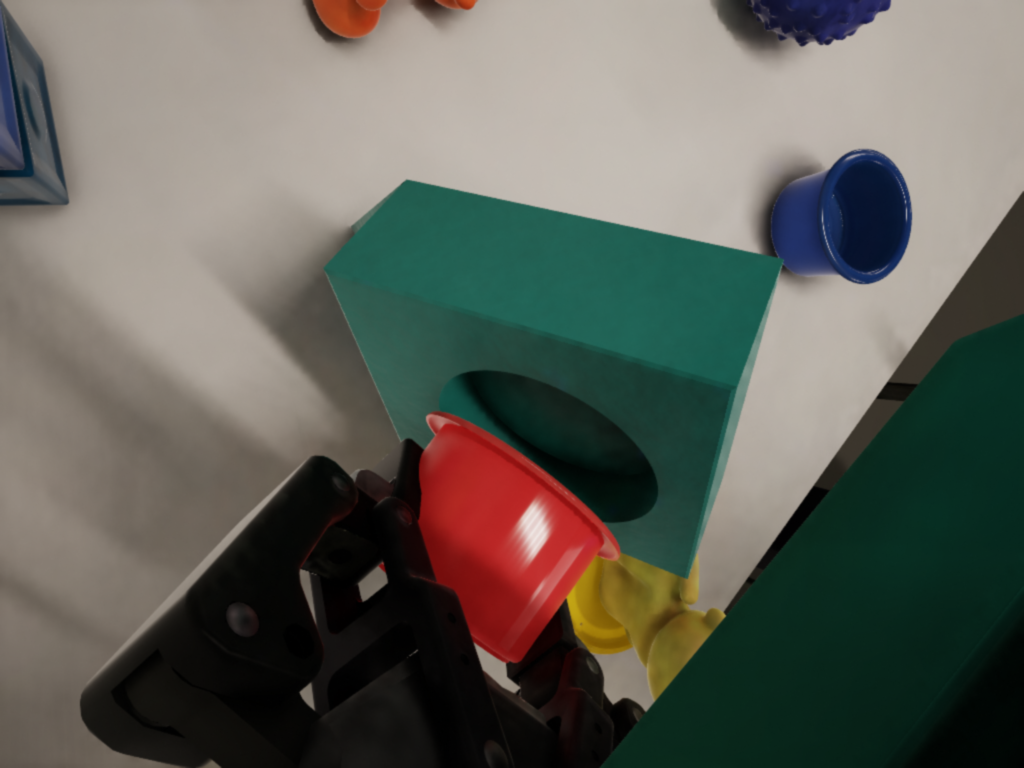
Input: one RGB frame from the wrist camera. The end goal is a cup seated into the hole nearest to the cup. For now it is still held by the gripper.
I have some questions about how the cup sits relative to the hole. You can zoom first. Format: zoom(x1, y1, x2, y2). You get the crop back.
zoom(370, 230, 790, 650)
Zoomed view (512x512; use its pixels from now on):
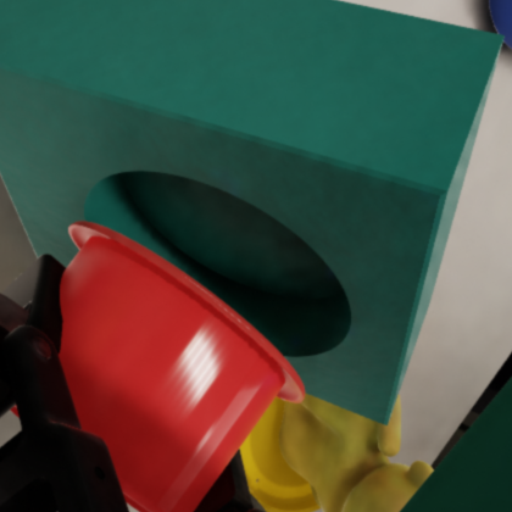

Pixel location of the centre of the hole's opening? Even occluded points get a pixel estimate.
(210, 272)

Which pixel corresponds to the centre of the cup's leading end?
(187, 306)

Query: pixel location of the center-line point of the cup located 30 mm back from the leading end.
(113, 407)

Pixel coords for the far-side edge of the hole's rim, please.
(182, 322)

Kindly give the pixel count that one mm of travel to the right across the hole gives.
3.9

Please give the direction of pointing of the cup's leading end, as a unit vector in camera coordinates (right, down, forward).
[0.59, -0.76, 0.27]

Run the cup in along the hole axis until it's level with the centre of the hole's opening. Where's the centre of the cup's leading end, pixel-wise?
(207, 270)

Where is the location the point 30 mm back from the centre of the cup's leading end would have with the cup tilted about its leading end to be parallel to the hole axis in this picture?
(130, 412)

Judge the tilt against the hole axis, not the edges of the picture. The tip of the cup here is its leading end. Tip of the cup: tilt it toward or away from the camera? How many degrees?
Away, 14.5°

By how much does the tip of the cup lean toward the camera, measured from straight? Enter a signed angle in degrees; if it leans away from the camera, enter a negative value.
14.5°

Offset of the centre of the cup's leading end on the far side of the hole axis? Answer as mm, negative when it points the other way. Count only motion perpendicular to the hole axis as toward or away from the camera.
-0.1
